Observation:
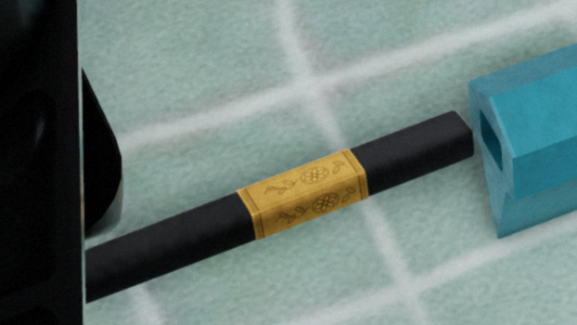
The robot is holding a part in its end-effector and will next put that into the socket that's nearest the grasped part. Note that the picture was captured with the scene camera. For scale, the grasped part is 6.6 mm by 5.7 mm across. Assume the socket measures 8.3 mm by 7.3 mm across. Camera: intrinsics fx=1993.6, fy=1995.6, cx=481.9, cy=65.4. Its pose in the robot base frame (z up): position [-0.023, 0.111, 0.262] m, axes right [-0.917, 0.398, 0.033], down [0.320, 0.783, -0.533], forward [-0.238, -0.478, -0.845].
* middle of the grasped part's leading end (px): (466, 131)
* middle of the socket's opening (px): (491, 140)
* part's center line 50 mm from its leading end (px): (155, 250)
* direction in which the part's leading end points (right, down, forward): [0.89, -0.33, 0.32]

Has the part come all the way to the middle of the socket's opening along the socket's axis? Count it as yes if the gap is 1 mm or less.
no
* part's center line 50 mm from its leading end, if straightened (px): (150, 244)

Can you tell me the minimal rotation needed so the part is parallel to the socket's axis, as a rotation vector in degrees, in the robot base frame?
[0, 4, -3]

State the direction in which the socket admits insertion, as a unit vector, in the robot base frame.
[-1.00, 0.00, 0.00]

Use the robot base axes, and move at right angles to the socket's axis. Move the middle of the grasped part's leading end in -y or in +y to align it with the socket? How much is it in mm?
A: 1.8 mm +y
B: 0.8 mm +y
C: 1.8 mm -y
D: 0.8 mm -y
A

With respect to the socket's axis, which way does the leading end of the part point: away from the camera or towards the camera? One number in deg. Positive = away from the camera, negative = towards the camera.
+5

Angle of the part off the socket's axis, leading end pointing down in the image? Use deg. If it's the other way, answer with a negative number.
-1

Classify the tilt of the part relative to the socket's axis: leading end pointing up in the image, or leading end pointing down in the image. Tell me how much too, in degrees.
up, 1°

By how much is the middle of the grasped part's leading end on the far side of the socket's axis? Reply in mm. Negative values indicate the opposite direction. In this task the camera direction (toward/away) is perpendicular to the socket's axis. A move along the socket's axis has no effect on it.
-0.9

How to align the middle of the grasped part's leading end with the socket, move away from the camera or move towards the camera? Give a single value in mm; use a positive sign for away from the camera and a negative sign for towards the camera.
+0.9

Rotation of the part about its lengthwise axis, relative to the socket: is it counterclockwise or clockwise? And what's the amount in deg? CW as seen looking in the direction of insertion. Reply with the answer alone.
counterclockwise, 8°

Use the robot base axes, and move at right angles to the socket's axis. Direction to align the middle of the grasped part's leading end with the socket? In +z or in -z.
-z
